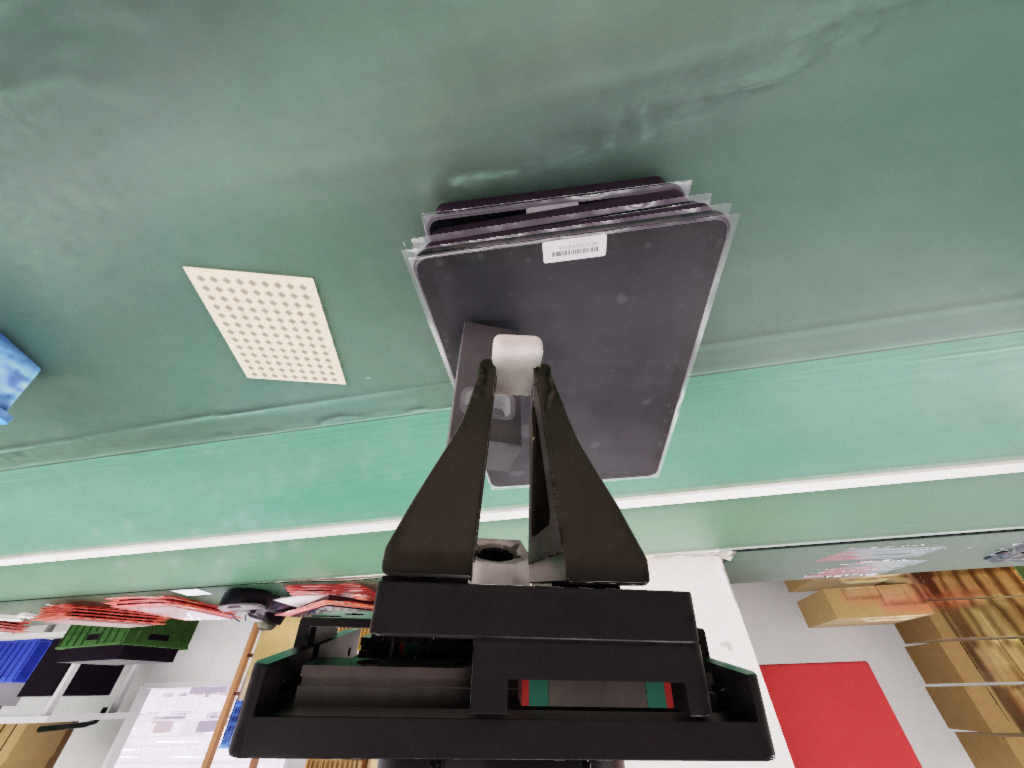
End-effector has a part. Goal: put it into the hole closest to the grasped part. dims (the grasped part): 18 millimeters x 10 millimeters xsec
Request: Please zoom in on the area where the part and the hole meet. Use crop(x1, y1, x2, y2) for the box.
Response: crop(400, 280, 620, 500)
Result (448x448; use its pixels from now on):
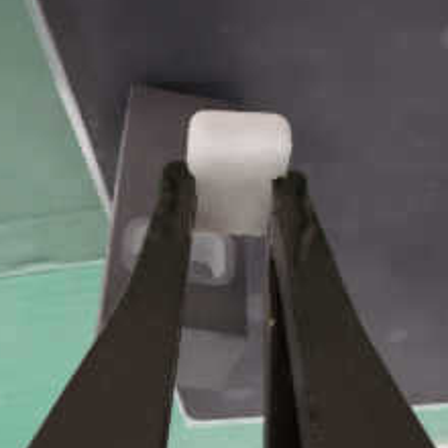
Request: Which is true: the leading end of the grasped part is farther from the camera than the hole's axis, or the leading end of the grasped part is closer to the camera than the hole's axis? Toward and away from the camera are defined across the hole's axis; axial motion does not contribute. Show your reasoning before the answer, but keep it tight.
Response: Leading end at (227, 221), hole at (179, 250)
Gap along the axis ≈ 27.5 mm
Pushed straight in, it lands at (199, 296)
Its miss has a component of 37.0 px closer to the camera
Scale that way ≈ 3.46 px/mm
Offset = 37.0 / 3.46 = 10.7 mm
Answer: closer
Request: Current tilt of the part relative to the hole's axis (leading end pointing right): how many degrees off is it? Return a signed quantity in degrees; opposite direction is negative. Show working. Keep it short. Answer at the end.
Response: Leading end at (227, 221)
20 mm back along its center line: (238, 148)
If it were straight, that would be at (253, 151)
The difference has a component of 15.4 px left
At about 5.57 px/mm, that's 15.4 / 5.57 = 2.8 mm
Its rear end leans asin(2.8 / 20) = 8° that way, so its leading end points right
Answer: +8
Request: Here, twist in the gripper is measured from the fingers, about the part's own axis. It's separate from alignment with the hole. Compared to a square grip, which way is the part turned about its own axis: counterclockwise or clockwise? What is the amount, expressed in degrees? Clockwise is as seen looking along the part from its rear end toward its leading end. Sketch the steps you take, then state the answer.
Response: Across its leading end, its midline runs from (185, 219) to (270, 222)
Square in the fingers, that would run from (185, 218) to (270, 224)
So it's rolled about 3° counterclockwise
Answer: counterclockwise, 3°
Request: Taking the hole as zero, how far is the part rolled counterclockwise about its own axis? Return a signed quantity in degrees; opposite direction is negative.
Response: +2
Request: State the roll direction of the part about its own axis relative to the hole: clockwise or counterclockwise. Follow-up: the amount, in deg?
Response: counterclockwise, 2°
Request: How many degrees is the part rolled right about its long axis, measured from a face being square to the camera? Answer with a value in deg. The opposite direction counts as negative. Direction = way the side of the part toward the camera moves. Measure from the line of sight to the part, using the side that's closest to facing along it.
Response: +8
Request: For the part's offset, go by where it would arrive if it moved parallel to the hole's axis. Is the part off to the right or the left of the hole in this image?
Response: The right
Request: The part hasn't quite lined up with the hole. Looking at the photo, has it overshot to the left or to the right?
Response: It has overshot to the right.
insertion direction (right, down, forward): [-0.23, 0.63, 0.74]
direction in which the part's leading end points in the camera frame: [-0.10, 0.66, 0.75]
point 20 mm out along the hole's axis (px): (196, 196)
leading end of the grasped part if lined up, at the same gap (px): (204, 172)
